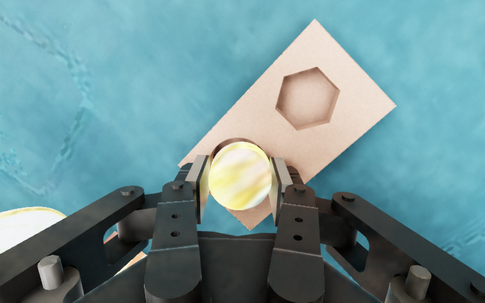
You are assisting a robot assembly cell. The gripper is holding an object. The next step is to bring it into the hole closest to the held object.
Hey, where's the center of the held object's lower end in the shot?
(240, 170)

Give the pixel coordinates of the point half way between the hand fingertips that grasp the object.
(239, 176)

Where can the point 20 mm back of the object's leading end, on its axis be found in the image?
(239, 179)

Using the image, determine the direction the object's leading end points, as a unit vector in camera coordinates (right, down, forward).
[0.01, -0.17, 0.99]

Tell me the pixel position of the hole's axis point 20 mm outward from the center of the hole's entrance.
(232, 179)

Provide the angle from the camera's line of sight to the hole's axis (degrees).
21°

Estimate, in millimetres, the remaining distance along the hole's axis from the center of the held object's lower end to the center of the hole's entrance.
4 mm

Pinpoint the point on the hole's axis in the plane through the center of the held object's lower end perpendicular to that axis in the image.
(236, 169)

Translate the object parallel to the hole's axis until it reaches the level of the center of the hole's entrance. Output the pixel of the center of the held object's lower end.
(241, 168)

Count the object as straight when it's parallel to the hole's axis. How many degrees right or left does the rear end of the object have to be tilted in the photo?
3° left.

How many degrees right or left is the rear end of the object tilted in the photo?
3° right.

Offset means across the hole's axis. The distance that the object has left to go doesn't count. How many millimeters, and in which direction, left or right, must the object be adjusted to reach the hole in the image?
2 mm, left

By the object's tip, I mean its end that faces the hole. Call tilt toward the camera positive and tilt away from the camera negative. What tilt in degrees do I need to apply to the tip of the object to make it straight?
+9°

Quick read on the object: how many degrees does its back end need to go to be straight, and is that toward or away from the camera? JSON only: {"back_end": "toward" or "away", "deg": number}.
{"back_end": "away", "deg": 9}

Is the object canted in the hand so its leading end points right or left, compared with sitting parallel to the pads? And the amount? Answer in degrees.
Right, 1°
